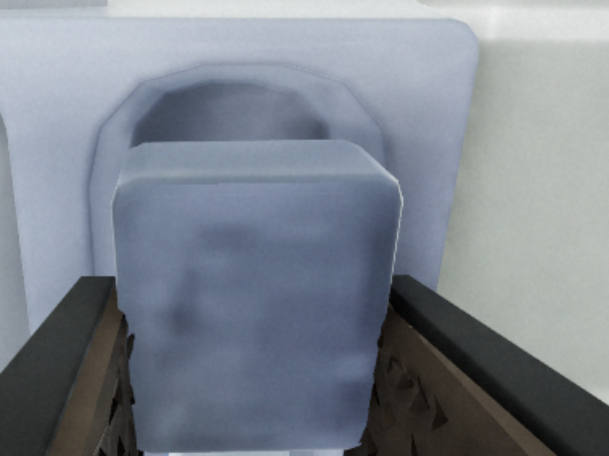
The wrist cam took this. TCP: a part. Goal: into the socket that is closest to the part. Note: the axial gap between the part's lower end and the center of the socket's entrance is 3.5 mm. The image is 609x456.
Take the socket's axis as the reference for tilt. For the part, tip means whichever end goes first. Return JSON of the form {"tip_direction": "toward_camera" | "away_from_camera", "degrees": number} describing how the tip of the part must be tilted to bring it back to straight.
{"tip_direction": "away_from_camera", "degrees": 2.6}

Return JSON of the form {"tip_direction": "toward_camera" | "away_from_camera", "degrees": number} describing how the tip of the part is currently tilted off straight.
{"tip_direction": "toward_camera", "degrees": 2.6}

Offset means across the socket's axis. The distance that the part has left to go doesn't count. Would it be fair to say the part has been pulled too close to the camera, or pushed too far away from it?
pushed

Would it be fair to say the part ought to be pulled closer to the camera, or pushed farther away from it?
pulled

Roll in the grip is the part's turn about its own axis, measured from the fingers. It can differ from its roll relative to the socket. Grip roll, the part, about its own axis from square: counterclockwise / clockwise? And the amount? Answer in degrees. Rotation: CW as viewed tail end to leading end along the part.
0.7° counterclockwise
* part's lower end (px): (240, 267)
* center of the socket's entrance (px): (237, 247)
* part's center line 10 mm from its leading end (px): (247, 302)
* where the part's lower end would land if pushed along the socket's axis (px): (238, 258)
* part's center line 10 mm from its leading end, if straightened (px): (246, 299)
